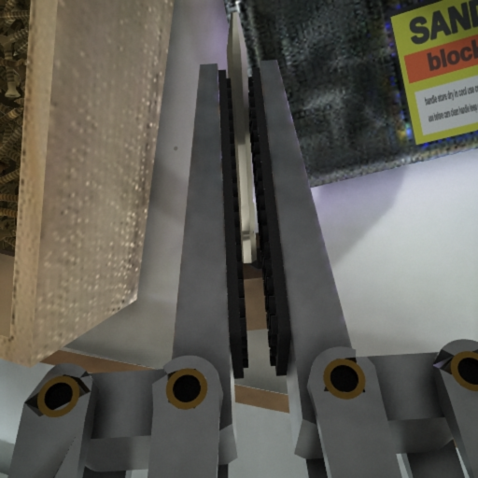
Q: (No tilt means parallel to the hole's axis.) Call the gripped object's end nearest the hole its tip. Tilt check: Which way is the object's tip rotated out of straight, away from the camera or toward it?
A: The tip is rotated 14° toward the camera.
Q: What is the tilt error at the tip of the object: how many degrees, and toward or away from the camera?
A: 14° toward the camera
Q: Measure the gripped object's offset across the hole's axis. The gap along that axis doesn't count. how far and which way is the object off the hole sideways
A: 4.9 mm left
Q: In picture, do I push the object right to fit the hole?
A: Yes
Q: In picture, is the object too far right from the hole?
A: No
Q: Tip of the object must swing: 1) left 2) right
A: 2
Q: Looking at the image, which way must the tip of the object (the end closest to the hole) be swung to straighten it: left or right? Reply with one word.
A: right
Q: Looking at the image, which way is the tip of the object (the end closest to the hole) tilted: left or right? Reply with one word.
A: left
